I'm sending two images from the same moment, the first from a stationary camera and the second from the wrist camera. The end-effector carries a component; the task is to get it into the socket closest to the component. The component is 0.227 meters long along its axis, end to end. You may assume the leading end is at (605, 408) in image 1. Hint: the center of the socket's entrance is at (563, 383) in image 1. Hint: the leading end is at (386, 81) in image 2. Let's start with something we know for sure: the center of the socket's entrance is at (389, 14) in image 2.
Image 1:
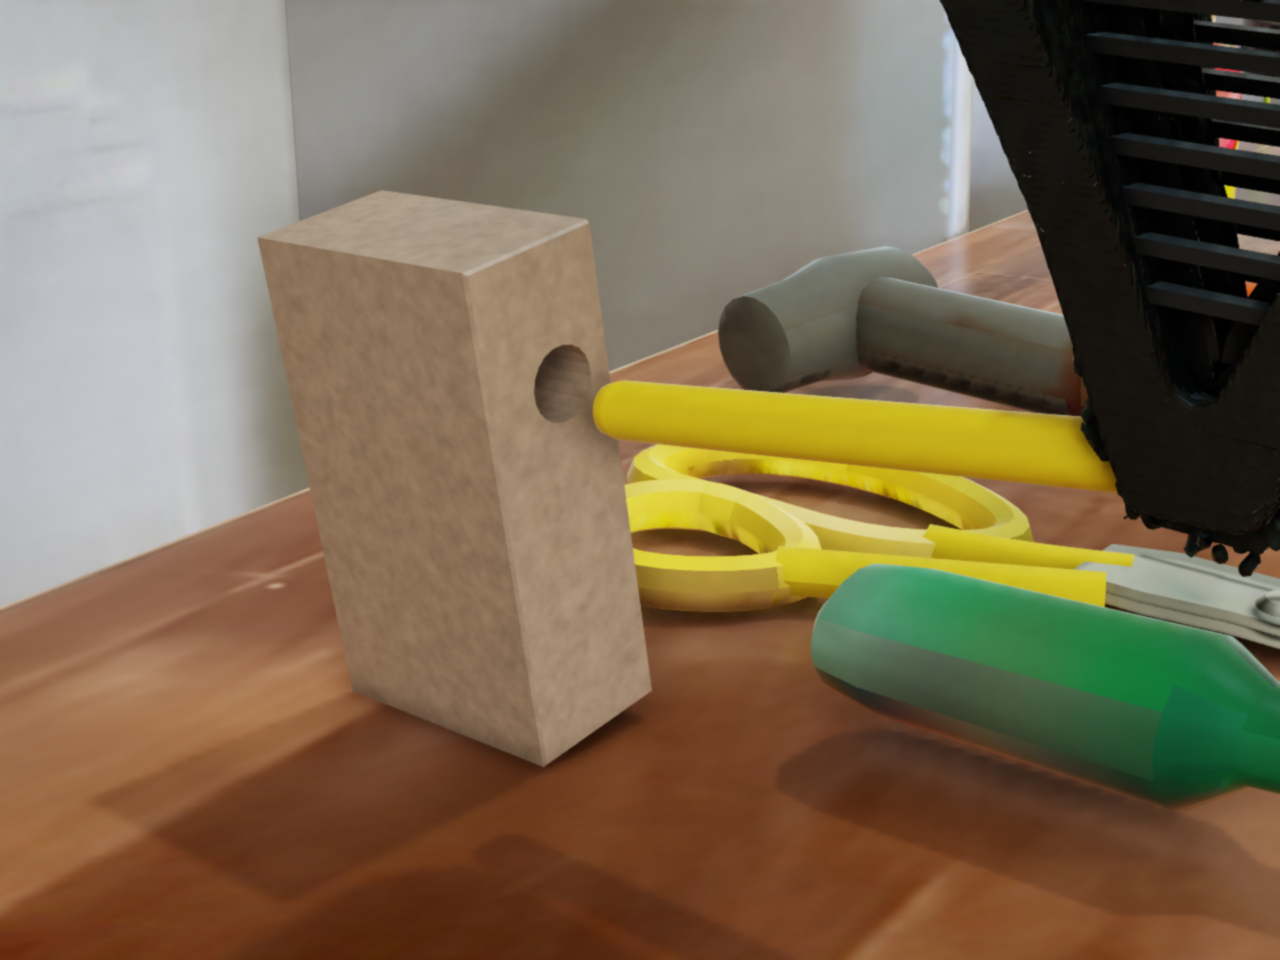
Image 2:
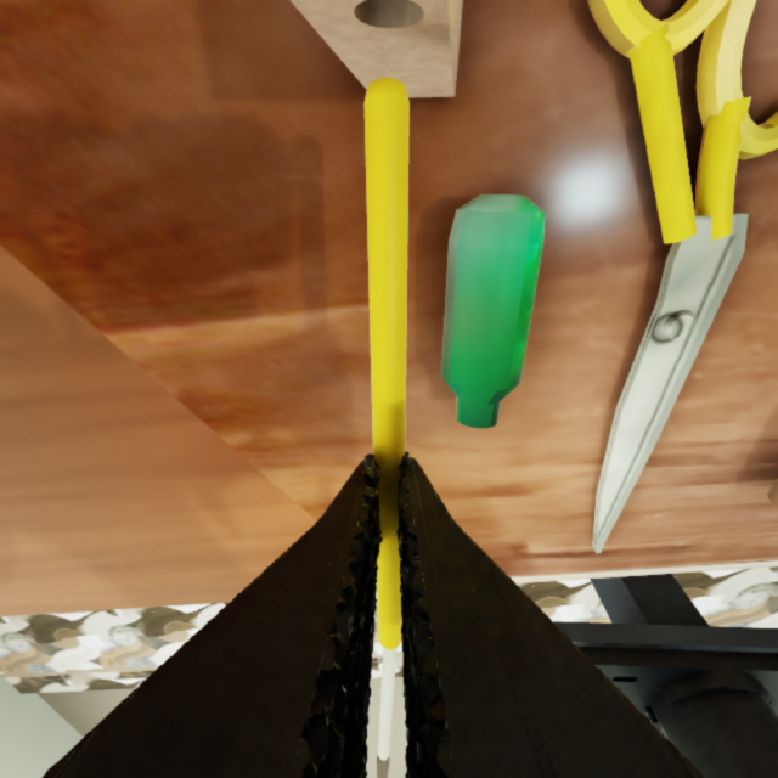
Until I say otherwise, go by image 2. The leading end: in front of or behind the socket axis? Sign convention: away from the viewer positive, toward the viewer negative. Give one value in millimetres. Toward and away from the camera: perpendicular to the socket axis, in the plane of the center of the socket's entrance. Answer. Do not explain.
2.1
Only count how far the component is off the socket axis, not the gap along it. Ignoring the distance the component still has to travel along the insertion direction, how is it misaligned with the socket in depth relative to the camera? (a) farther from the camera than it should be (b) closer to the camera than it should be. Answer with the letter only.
a
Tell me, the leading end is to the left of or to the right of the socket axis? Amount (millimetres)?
left, 0.3 mm
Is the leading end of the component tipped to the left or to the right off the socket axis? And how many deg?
left, 1°
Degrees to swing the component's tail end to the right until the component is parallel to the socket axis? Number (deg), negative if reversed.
-1
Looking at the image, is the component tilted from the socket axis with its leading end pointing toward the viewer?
no
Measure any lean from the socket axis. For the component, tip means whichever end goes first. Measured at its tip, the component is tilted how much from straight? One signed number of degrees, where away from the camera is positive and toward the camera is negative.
+5°
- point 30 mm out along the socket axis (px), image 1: (734, 421)
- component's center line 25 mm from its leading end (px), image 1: (752, 423)
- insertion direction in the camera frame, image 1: [-0.75, -0.19, 0.63]
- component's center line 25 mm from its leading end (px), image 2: (386, 237)
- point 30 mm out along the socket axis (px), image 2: (386, 220)
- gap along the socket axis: 8.0 mm
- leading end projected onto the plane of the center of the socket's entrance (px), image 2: (387, 19)
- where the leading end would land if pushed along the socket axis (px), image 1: (561, 398)
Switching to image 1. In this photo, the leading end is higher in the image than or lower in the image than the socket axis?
lower
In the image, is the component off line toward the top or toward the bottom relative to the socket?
Toward the bottom
